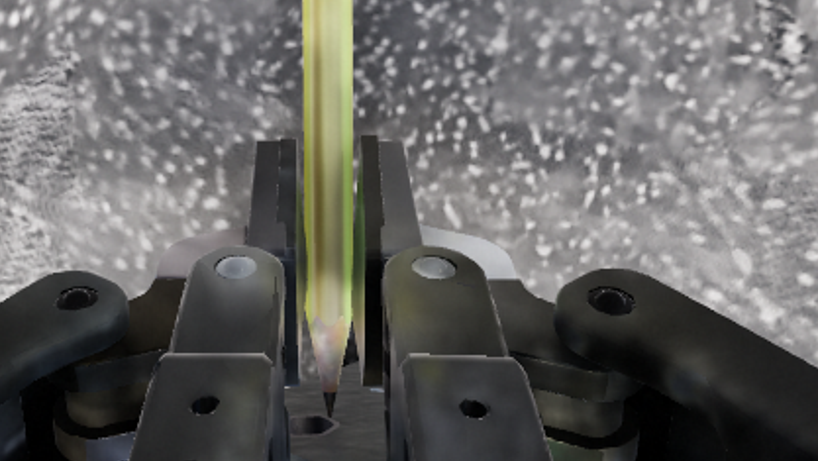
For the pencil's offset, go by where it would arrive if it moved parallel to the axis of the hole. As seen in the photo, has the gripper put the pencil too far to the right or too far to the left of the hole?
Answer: It has put it too far to the right.

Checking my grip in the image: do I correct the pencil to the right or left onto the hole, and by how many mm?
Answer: Left, 3.8 mm

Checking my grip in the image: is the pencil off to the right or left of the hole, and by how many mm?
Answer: Right, 3.8 mm

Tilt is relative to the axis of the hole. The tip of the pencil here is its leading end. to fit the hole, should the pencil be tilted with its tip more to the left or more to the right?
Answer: right

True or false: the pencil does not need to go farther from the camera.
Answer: True

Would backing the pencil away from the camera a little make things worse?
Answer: Yes
